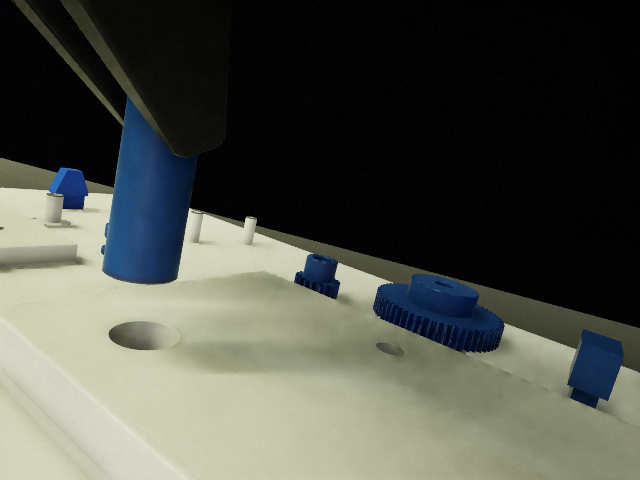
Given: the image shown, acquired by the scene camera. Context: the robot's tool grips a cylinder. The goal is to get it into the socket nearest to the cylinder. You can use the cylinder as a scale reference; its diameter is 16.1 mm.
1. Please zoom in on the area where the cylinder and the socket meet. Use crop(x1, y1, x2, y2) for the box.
crop(0, 120, 340, 460)
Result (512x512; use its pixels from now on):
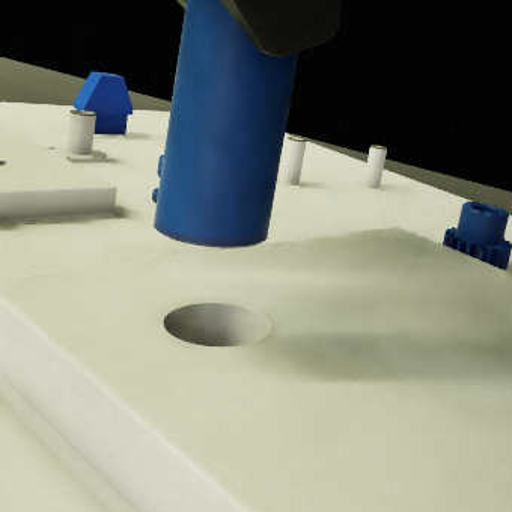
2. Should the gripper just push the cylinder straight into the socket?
No. Swing the cylinder's top 4° toward the viewer, pivoting on its bottom. Shift the cylinder 3.0 mm to the right and 8.8 mm away from the viewer. Then slide it straight in.
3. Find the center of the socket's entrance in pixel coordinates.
(218,322)
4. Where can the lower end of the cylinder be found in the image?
(211,233)
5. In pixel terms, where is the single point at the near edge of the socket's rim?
(215,346)
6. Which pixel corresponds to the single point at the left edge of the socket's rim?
(164,319)
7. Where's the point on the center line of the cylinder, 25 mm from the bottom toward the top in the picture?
(237,70)
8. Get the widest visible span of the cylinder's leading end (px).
114 px
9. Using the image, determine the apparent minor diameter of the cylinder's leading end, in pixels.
27 px
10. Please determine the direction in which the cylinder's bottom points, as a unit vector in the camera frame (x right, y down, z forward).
[-0.20, 0.97, 0.12]
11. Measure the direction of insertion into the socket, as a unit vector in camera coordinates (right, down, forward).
[-0.21, 0.96, 0.18]
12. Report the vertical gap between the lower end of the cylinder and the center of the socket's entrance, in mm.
18.7 mm
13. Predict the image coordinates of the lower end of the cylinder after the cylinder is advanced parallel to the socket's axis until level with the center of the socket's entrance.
(195,346)
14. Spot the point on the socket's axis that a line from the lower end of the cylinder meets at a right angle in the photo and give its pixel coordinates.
(234,218)
